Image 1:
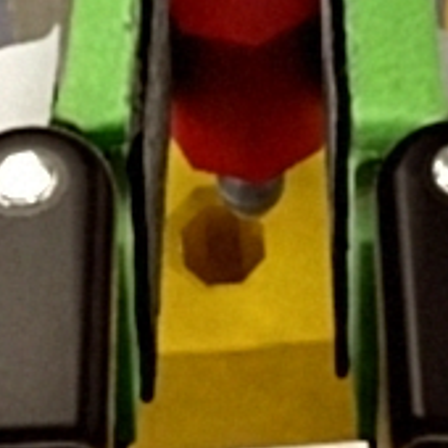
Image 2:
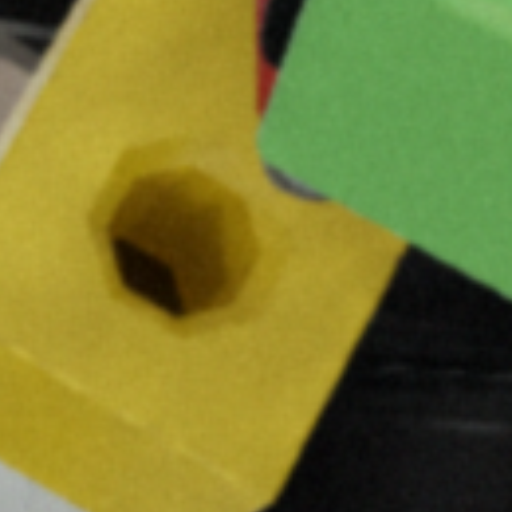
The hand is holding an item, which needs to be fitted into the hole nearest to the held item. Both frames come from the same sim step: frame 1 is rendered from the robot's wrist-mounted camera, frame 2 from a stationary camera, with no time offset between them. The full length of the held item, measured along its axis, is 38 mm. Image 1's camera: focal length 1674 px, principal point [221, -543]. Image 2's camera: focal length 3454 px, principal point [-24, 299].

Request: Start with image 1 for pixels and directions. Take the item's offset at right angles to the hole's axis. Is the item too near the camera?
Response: Yes
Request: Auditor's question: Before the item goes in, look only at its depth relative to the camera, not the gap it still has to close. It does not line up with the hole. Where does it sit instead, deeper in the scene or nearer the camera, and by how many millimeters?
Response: Nearer the camera, 2 mm
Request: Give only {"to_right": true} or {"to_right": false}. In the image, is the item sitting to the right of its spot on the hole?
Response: {"to_right": true}
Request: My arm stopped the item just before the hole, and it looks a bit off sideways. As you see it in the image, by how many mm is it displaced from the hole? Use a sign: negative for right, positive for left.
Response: -3 mm
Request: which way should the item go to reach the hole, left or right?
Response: left
